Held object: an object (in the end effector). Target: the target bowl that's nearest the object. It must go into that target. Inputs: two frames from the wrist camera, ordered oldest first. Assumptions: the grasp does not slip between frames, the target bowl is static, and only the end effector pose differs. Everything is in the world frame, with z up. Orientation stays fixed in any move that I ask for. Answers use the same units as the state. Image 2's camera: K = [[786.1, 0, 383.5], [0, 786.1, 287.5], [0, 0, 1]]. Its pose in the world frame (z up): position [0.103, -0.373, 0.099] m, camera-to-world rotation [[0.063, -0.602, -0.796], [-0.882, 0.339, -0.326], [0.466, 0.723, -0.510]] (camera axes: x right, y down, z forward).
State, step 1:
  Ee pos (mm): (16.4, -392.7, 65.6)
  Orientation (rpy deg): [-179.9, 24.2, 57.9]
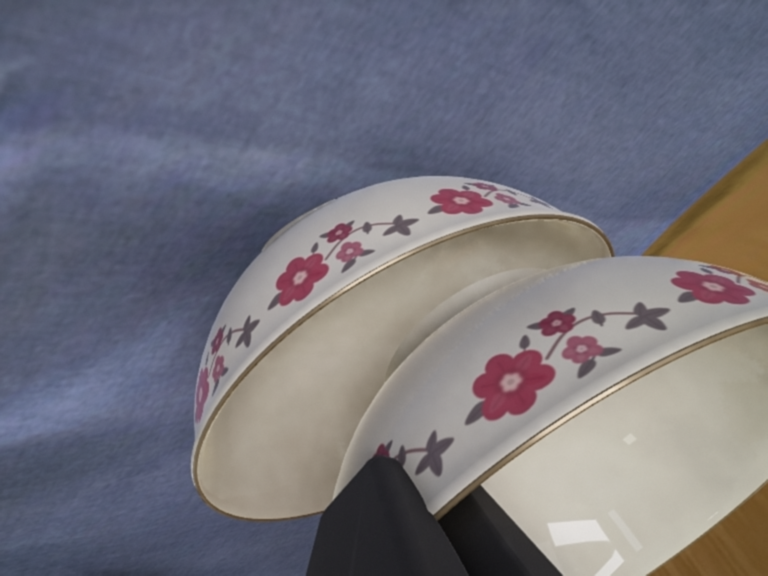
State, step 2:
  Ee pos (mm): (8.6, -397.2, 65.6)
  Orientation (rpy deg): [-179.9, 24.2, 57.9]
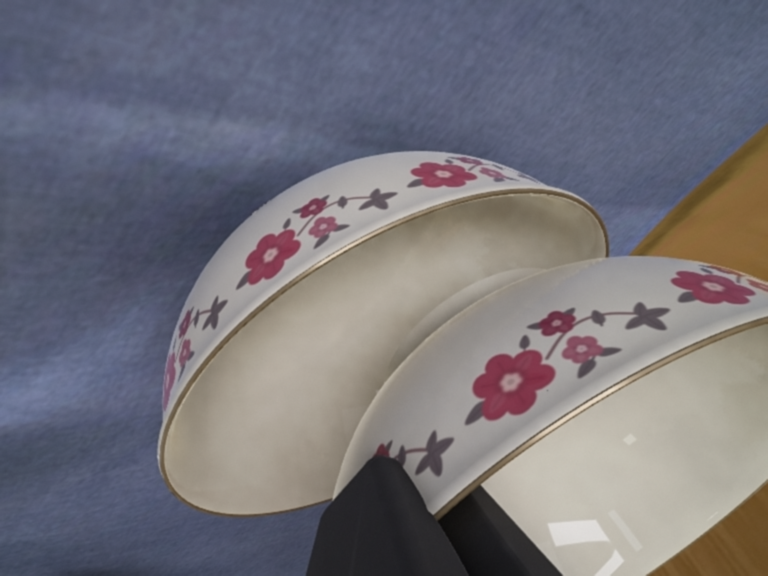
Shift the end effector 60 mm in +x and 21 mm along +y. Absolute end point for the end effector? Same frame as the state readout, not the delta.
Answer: (68.6, -376.2, 65.6)
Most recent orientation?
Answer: [-179.9, 24.2, 57.9]
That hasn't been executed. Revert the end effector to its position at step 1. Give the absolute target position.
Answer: (16.4, -392.7, 65.6)
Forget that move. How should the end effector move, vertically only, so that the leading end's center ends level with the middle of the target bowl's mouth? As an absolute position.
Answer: (8.6, -397.2, 61.0)
